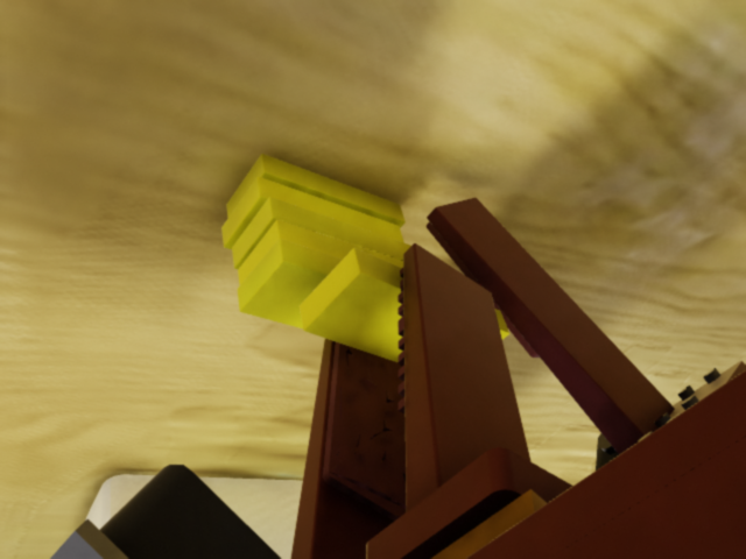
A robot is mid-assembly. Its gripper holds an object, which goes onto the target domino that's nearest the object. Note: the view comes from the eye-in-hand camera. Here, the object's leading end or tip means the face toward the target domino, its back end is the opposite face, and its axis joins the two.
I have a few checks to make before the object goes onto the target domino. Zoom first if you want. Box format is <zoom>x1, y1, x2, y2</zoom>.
<zoom>160, 40, 600, 480</zoom>
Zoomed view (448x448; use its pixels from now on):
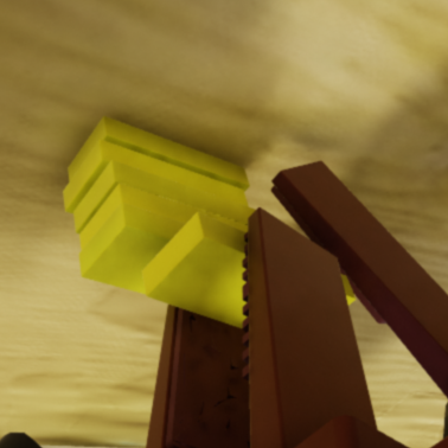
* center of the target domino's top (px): (182, 275)
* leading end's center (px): (248, 273)
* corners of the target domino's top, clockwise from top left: (125, 224), (278, 273), (229, 318), (79, 278)
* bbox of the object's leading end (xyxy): [140, 210, 346, 324]
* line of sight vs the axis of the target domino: 53°
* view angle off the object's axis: 51°
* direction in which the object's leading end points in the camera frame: [-0.20, -0.72, 0.67]
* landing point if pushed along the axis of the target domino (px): (237, 234)

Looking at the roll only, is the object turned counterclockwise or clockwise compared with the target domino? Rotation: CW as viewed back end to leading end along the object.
clockwise

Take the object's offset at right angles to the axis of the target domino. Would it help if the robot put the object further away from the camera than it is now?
Yes

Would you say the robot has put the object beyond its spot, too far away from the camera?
No

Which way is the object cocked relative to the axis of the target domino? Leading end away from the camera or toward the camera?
away

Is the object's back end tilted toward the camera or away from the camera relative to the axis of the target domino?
toward
